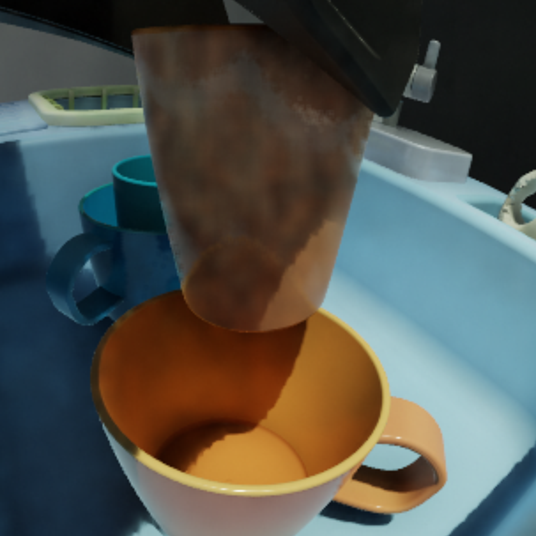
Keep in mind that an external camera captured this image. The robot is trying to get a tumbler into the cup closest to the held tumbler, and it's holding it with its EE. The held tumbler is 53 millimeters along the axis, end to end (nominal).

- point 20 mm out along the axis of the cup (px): (256, 269)
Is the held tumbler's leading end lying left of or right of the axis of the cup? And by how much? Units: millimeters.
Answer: right, 0.1 mm
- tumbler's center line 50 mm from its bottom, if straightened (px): (297, 42)
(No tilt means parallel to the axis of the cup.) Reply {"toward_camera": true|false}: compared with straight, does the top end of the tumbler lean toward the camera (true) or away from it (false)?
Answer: {"toward_camera": true}
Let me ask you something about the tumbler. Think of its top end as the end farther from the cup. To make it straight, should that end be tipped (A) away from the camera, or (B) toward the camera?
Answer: A
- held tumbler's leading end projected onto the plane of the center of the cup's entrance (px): (250, 315)
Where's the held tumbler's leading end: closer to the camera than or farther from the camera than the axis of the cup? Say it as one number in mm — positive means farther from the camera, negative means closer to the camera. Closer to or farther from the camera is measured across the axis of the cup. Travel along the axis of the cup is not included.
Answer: 16.0
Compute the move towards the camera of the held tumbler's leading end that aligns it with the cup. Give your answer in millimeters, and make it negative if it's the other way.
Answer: 16.0
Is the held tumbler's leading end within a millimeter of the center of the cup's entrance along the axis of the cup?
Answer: no
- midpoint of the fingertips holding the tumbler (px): (290, 66)
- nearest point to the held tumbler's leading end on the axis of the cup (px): (247, 332)
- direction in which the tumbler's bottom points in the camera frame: [-0.07, 0.74, 0.67]
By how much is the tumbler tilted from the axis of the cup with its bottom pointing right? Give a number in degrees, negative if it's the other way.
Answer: 7
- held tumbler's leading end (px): (254, 288)
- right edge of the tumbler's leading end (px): (326, 292)
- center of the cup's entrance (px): (243, 361)
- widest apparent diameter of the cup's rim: 286 px
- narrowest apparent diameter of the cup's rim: 194 px
